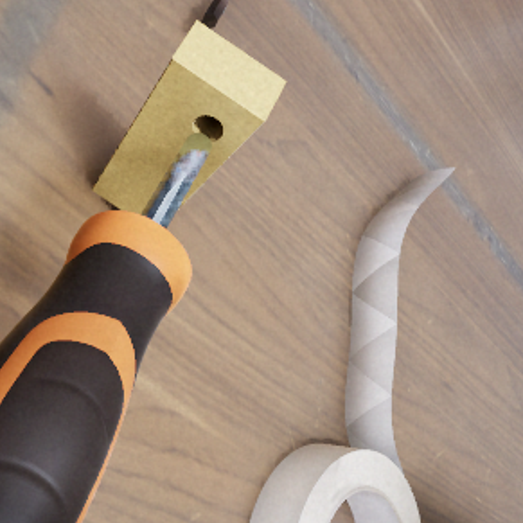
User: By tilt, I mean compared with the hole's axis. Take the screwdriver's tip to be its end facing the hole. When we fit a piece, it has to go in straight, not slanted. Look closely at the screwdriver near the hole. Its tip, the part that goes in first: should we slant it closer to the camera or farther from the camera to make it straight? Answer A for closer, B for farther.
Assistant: A

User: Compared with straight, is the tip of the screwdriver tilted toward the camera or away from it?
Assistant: The tip is tilted 7° away from the camera.

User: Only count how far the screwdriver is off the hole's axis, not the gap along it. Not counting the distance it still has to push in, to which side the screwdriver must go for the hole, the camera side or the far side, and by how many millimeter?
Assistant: To the camera side, 2.0 mm.

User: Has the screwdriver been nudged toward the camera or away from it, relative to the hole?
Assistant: Away from it
